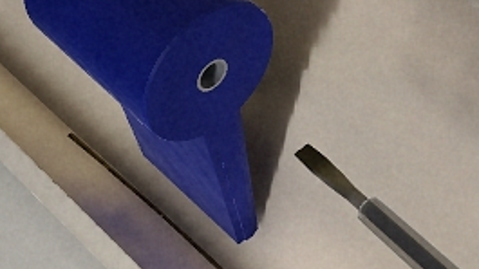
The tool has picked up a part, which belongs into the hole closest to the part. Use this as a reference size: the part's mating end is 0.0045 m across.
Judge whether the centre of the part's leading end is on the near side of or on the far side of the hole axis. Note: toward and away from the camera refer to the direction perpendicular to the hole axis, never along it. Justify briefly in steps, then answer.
Leading end at [301, 149], hole at [212, 75]
Gap along the axis ≈ 25.2 mm
Pushed straight in, it lands at [194, 58]
Its miss has a component of 24.4 px to the near side
Scale that way ≈ 3.5 px/mm
Offset = 24.4 / 3.5 = 7.0 mm
Answer: near side
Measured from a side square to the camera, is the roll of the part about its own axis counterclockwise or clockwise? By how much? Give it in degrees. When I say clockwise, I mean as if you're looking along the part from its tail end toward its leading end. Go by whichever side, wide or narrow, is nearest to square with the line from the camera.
Unclear from this view: probably between 39° clockwise and 11° clockwise. A closer look or another angle would help.
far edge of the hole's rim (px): [219, 81]
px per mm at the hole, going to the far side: 3.4
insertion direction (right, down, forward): [-0.71, -0.59, 0.39]
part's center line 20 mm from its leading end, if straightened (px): [396, 230]
